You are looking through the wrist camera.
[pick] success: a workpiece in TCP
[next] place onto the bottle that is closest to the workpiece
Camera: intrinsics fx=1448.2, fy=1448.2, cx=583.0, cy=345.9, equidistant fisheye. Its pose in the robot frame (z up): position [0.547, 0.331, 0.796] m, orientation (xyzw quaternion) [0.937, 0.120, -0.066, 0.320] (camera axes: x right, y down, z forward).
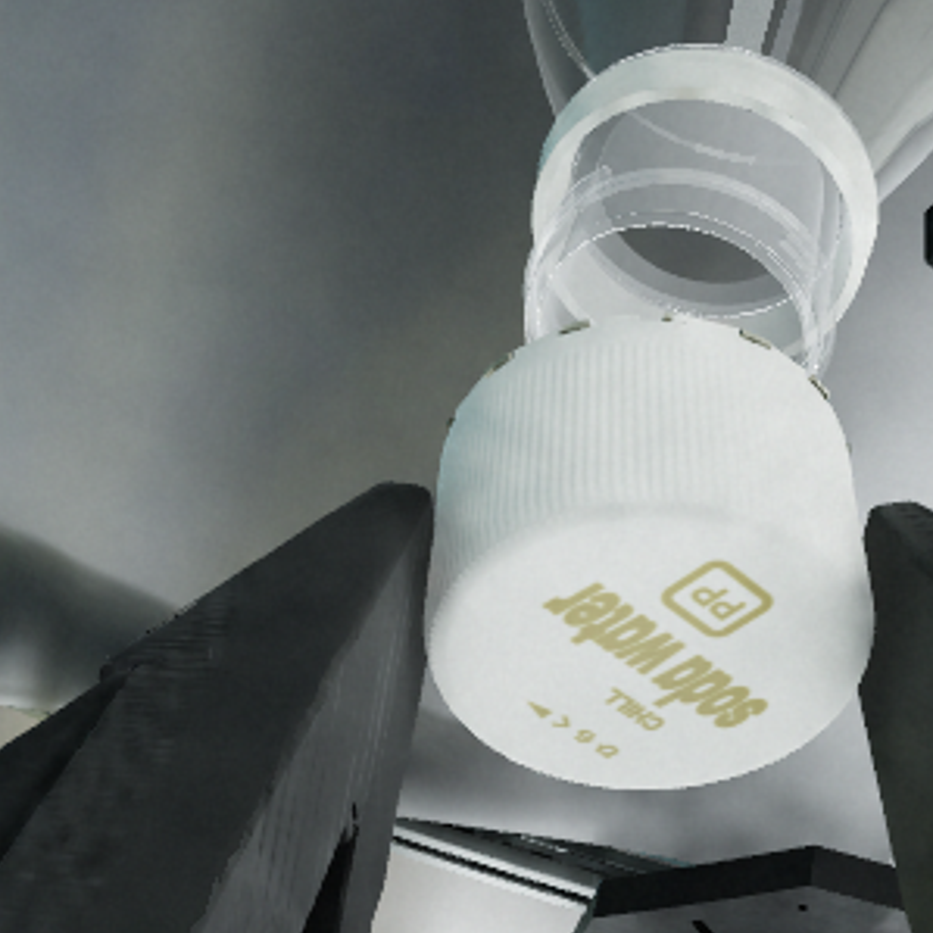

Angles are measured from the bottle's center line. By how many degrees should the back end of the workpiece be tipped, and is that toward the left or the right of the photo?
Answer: 10.7°, toward the left.
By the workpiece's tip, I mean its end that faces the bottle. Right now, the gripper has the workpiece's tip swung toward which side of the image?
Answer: Left
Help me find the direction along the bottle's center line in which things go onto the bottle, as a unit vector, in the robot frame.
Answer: [0.00, 0.00, -1.00]
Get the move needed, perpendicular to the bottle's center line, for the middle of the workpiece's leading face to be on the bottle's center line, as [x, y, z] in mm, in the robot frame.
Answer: [-0.8, 2.3, 0.0]
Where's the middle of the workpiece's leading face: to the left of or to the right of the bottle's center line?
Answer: right
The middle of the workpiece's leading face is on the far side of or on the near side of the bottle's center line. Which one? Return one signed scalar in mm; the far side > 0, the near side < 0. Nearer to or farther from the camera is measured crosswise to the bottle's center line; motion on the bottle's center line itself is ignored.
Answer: 2.3
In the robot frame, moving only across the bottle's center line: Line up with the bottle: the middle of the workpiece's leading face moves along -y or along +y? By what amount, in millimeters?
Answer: +y, 2.3 mm
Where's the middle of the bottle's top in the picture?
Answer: (670, 341)
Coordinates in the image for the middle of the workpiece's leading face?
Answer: (644, 478)
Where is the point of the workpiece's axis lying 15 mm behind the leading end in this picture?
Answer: (649, 628)
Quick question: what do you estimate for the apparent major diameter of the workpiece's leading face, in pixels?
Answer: 410 px
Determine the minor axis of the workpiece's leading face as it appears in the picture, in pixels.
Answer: 307 px
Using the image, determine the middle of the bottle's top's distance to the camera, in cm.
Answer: 11.7 cm
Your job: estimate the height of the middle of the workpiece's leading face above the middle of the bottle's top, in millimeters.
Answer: 14.1 mm
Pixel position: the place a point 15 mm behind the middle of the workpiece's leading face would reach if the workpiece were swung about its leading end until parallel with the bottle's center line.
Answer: (606, 625)
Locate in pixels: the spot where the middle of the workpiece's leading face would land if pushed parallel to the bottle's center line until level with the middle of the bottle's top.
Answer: (673, 365)
